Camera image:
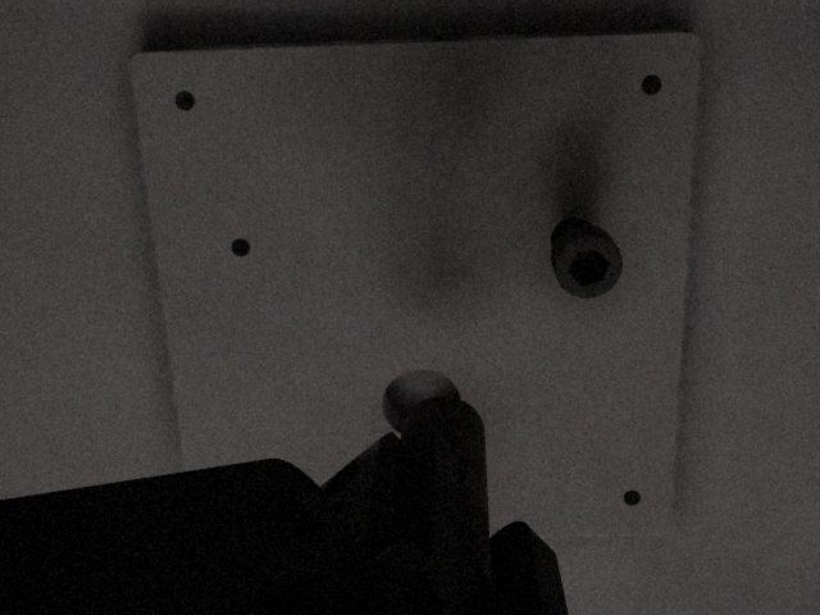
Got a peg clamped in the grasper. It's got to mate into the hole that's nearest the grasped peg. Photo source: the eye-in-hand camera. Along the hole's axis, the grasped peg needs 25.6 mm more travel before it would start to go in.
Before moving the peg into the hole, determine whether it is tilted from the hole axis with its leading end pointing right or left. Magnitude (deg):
right, 1°
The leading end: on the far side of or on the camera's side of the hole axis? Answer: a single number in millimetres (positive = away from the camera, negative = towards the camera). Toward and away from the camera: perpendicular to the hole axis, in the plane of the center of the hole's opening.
-6.8
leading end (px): [443, 432]
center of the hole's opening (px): [421, 404]
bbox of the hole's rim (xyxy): [383, 369, 460, 439]
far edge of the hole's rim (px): [420, 439]
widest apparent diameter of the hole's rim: 78 px
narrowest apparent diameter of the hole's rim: 70 px
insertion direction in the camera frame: [0.04, -0.34, 0.94]
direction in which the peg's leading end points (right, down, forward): [0.05, -0.35, 0.93]
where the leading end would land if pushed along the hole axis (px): [443, 376]
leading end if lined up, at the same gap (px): [418, 463]
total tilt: 1°
